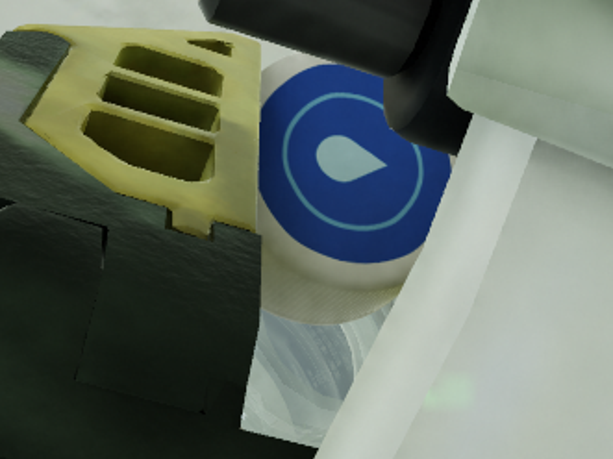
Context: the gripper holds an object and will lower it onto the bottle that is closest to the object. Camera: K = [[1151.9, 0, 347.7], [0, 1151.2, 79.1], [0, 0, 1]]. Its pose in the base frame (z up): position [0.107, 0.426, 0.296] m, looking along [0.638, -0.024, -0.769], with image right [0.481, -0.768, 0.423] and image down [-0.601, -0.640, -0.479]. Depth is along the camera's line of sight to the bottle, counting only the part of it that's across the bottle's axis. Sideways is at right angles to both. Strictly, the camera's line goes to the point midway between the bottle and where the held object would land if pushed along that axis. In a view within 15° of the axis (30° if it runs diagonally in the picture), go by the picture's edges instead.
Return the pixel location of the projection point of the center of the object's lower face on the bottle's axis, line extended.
(359, 300)
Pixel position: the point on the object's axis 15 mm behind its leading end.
(353, 160)
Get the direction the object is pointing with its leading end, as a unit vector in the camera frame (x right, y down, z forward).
[-0.34, 0.42, 0.84]
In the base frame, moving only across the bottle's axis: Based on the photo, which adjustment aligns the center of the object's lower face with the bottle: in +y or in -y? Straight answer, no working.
-y
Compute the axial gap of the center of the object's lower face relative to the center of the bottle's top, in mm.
3.6 mm
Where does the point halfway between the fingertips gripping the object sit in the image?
(332, 113)
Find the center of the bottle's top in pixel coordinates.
(346, 310)
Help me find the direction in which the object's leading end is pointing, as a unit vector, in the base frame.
[0.12, -0.03, -0.99]
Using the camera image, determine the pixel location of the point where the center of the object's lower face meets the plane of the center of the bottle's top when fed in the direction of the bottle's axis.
(301, 215)
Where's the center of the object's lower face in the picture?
(312, 204)
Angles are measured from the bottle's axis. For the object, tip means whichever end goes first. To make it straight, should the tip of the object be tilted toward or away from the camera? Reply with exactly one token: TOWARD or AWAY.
TOWARD
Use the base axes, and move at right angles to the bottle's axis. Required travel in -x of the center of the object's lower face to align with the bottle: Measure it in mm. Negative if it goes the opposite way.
6.6
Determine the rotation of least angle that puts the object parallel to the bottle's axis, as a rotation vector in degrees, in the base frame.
[2, 7, 0]
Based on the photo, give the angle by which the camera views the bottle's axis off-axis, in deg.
32°
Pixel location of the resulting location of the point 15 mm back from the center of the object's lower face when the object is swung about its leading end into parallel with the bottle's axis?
(364, 152)
